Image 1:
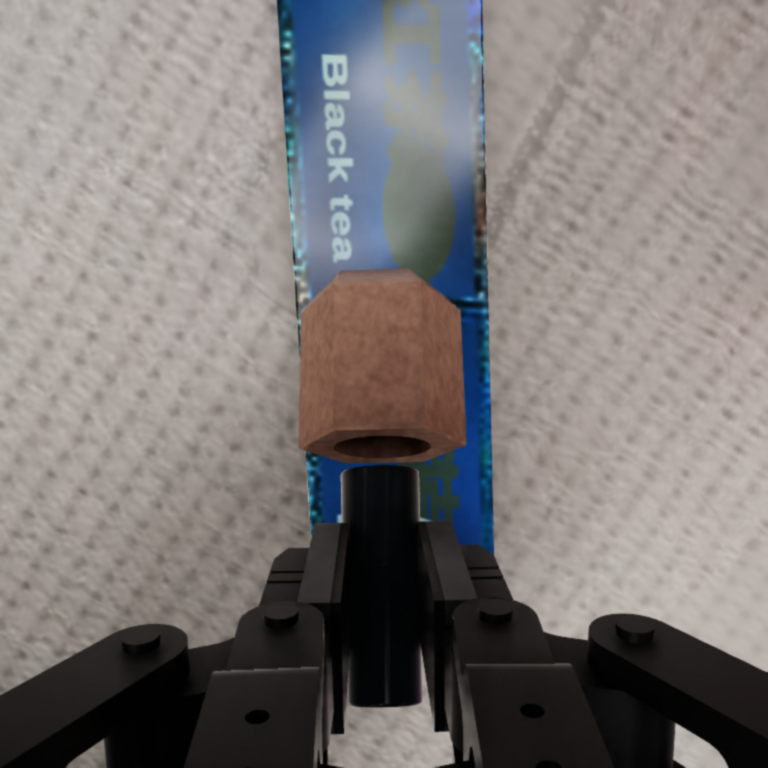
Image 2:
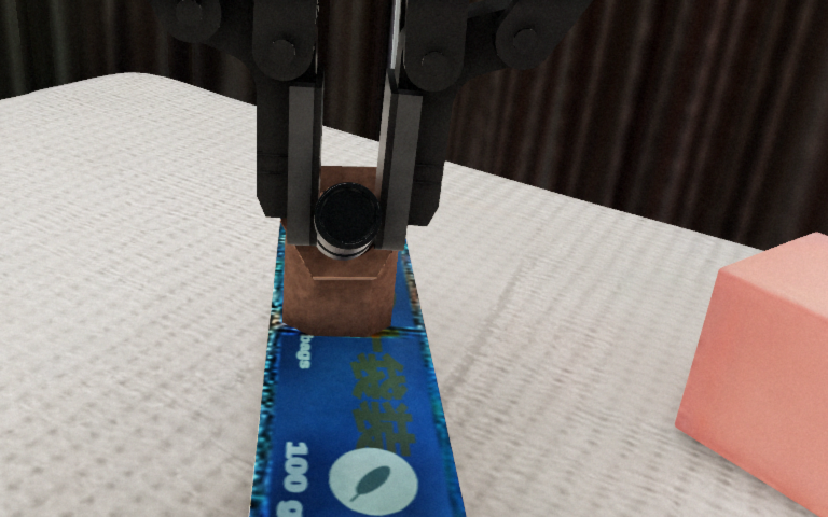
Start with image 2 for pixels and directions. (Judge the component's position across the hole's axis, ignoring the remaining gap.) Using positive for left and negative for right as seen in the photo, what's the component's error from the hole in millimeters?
+0.7 mm
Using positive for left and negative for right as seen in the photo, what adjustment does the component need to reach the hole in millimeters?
-0.7 mm
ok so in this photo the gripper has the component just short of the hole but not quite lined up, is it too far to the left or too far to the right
too far to the left
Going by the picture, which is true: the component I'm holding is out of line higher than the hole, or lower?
lower
